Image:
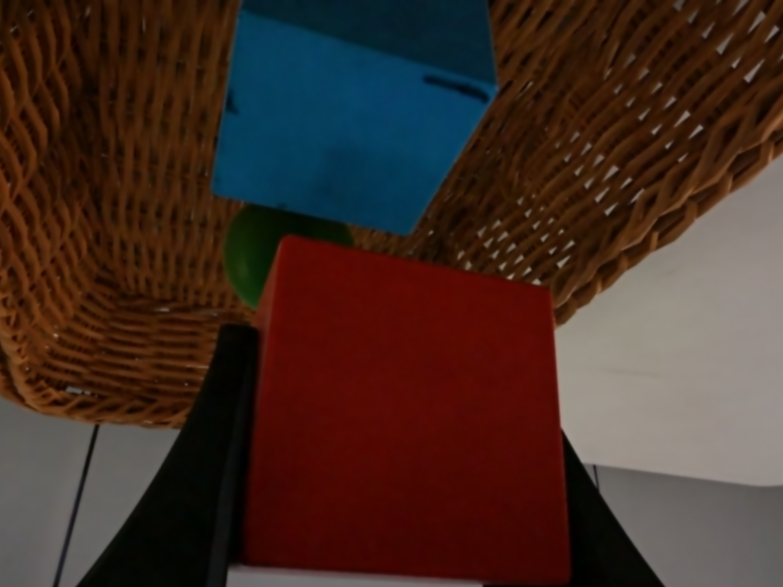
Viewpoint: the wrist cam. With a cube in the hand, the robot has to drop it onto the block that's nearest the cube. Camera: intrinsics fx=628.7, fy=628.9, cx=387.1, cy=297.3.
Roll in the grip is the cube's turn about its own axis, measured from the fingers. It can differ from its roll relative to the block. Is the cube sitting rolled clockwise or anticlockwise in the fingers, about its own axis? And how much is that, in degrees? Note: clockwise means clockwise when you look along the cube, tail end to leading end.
0°
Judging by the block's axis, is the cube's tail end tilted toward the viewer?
no
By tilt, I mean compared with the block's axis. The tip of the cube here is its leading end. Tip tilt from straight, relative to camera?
7° toward the camera.
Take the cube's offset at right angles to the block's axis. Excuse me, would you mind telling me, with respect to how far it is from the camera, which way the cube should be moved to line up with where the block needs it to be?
Nearer the camera
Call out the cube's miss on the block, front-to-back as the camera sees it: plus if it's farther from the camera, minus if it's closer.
+12 mm
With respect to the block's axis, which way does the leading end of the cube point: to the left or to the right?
right
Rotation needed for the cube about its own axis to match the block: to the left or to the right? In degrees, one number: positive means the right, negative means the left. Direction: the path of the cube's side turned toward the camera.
1
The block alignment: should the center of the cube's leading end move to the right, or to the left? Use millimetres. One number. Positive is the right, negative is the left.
-10
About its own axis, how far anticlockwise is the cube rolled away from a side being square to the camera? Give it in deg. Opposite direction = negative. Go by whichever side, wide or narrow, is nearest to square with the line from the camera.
-16
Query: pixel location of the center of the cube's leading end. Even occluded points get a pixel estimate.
[382, 312]
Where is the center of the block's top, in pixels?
[341, 148]
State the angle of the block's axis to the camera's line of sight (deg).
45°
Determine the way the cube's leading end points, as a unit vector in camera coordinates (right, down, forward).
[0.05, -0.90, 0.42]
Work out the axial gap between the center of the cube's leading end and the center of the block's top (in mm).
33 mm
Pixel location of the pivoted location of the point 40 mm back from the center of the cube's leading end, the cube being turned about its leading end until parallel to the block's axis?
[380, 516]
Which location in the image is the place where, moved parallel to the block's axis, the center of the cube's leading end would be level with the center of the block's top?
[383, 190]
